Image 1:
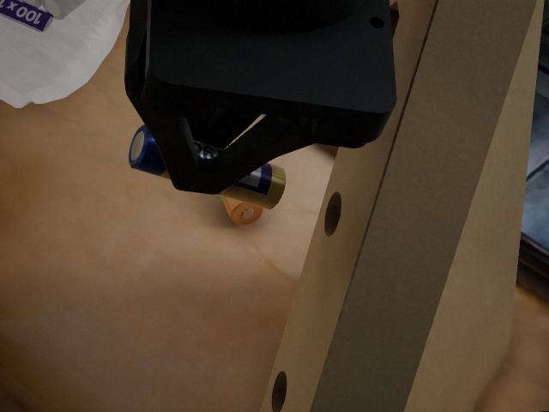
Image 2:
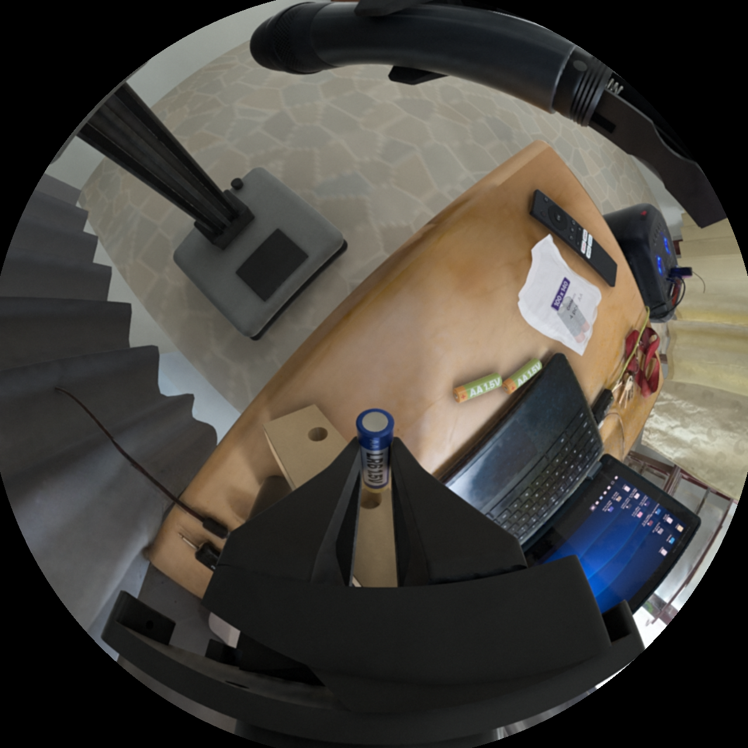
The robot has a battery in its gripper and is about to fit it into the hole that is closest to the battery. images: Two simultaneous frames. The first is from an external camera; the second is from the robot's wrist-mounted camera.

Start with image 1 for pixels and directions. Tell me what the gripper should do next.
Tilt the battery's back end 5° toward the bottom of the picture and 7° to the far side, pivoting on its leading end. Shift the battery 4 mm toward the bottom of the picture and 1 mm to the near side. Then guide it straight in.
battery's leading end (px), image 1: [277, 189]
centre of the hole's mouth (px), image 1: [332, 214]
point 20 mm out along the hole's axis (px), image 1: [275, 202]
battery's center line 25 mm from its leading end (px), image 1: [209, 168]
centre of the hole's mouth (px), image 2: [369, 497]
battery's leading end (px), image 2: [376, 481]
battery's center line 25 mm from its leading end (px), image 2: [375, 457]
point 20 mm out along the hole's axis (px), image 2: [368, 478]
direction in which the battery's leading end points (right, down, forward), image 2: [0.02, 0.76, 0.65]
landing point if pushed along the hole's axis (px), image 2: [376, 500]
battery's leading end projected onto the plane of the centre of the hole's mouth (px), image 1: [334, 200]
